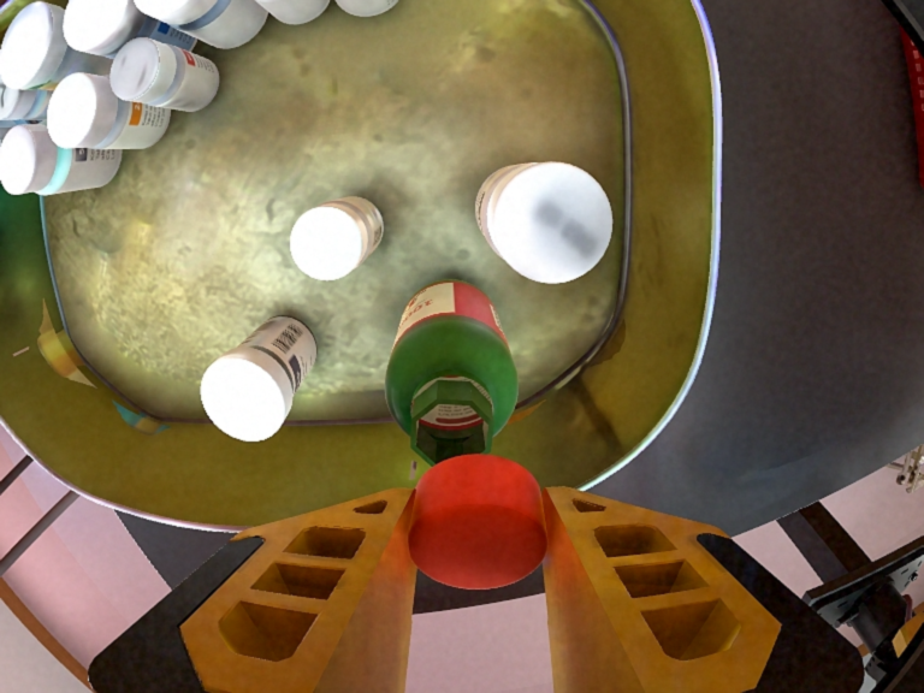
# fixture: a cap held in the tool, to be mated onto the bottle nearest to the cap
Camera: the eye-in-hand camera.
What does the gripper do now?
Swing the cap's back end 4° right and 5° to the near side, pivoting on its leading end. Shift the cap 5 mm left and 3 mm to the near side. Then guide it straight on.
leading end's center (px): (477,500)
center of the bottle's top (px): (451,436)
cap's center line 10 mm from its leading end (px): (477,535)
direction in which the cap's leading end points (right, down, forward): [0.03, -0.44, 0.90]
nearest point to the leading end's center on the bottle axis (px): (452,490)
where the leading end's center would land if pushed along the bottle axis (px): (472,445)
